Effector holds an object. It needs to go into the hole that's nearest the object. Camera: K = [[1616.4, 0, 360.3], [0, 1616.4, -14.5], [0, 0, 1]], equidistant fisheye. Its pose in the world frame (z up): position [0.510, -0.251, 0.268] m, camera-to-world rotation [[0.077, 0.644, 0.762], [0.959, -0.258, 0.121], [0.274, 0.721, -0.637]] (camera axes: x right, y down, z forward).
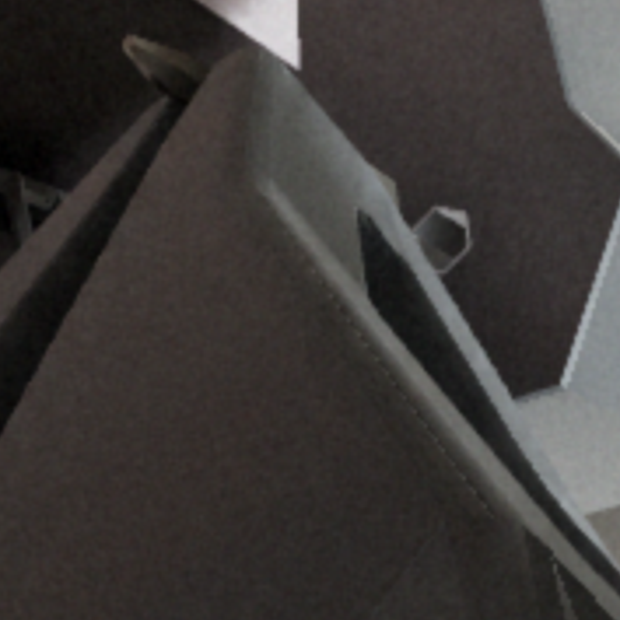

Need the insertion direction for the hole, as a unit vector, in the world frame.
[0.86, 0.51, 0.00]
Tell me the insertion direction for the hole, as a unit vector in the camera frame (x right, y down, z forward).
[0.55, 0.42, 0.72]
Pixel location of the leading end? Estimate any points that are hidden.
(374, 203)
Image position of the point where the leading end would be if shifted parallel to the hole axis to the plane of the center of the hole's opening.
(415, 228)
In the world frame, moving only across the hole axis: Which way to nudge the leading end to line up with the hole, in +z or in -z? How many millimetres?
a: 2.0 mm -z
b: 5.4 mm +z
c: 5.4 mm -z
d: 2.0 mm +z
d
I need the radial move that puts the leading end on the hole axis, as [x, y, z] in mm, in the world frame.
[-0.7, 1.3, 2.0]
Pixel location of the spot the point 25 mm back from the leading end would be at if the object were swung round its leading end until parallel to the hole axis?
(153, 72)
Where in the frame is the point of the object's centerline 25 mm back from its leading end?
(158, 62)
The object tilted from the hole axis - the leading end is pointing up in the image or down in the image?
Down
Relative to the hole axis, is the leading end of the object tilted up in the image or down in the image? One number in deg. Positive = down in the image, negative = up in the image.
2
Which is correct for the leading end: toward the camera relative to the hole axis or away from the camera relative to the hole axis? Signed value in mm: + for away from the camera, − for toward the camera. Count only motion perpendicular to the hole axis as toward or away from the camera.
2.5
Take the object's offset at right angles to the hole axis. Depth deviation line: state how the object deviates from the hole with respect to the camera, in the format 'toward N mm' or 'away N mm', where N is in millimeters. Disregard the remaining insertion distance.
away 2.5 mm
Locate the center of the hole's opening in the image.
(439, 239)
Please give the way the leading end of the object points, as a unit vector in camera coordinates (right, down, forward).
[0.54, 0.45, 0.71]
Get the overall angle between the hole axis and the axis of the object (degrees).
2 degrees
